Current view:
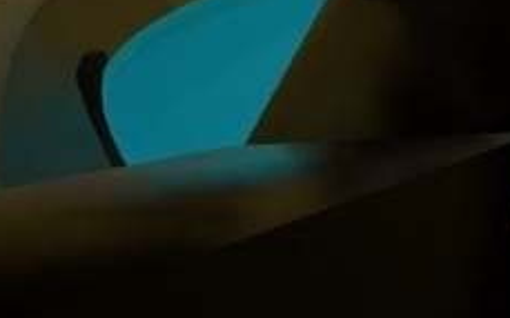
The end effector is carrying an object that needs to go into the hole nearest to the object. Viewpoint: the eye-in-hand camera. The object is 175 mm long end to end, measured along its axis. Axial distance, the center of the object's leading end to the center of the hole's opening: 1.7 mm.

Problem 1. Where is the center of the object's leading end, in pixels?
(135, 158)
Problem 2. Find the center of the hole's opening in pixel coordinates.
(132, 155)
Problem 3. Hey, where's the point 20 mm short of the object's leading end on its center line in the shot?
(264, 86)
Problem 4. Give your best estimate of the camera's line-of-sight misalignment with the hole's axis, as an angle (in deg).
53.5 degrees
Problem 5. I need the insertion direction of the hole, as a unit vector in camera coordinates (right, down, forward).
[-0.91, 0.17, 0.39]
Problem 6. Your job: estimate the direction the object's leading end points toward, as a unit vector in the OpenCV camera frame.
[-0.82, 0.47, 0.34]
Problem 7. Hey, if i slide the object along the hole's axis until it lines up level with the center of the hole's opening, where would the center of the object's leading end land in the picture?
(123, 160)
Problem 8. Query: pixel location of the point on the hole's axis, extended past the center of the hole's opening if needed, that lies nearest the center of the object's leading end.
(143, 153)
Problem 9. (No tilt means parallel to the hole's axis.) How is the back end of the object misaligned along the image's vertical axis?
Tilted up
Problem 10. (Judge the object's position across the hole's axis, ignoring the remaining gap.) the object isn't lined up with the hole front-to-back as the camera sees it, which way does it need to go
back, away from the camera
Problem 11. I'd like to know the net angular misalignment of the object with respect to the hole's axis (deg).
17.7 degrees
